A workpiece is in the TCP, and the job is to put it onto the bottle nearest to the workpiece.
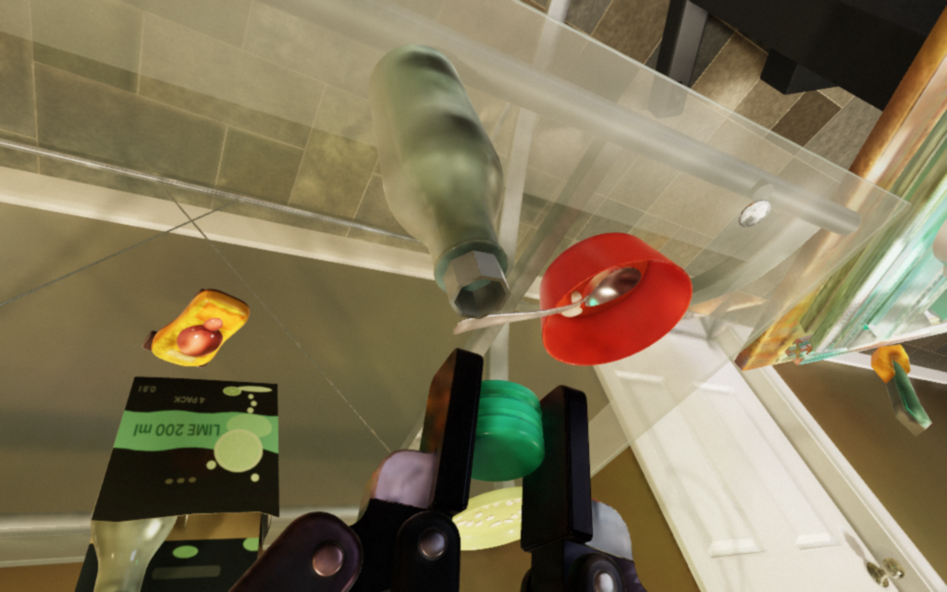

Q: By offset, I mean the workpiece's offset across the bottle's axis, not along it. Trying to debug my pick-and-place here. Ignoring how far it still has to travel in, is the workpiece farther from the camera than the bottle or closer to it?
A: Farther
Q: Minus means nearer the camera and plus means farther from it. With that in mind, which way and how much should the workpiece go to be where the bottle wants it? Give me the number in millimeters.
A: -2.3 mm
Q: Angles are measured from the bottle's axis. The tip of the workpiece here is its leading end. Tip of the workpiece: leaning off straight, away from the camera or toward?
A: Away
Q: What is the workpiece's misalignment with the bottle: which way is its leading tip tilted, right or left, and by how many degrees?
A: Right, 12.4 degrees
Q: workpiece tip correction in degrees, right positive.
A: -12.4
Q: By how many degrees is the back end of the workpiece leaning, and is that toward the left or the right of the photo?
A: 12.4°, toward the left.
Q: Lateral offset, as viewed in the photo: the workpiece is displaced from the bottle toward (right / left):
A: Left
